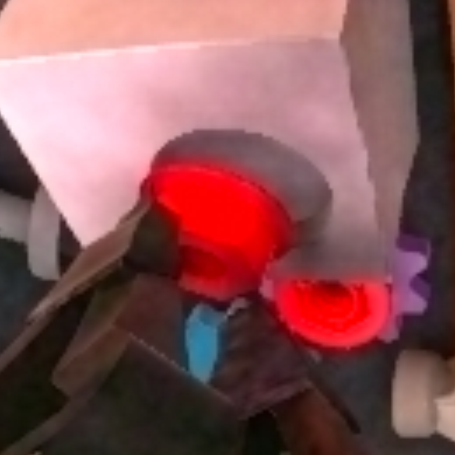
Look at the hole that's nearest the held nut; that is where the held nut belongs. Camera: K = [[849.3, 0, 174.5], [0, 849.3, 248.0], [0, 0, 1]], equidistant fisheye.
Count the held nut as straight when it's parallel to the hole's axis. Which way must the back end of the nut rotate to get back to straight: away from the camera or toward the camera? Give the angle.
Toward the camera, 4.6°
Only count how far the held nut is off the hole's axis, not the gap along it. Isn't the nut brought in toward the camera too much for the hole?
No
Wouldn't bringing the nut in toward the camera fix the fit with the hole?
Yes
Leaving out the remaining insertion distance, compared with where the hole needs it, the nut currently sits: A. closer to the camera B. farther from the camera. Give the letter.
B
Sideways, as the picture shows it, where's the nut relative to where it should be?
Too far left
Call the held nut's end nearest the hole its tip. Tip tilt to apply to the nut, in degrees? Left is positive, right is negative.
+3.9°
